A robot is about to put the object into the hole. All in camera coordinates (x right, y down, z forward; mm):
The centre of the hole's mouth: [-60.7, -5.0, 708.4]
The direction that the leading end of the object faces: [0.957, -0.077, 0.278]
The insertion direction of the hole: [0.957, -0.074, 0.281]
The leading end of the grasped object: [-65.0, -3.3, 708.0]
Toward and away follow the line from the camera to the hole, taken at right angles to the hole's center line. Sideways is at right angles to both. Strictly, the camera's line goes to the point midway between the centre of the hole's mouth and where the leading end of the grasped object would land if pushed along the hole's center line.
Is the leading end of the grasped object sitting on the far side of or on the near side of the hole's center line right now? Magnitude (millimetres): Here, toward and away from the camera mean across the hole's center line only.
0.9 mm to the far side
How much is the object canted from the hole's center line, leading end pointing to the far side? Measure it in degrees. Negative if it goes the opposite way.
0
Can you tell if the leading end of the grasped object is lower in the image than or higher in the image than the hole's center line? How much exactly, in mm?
1.4 mm lower
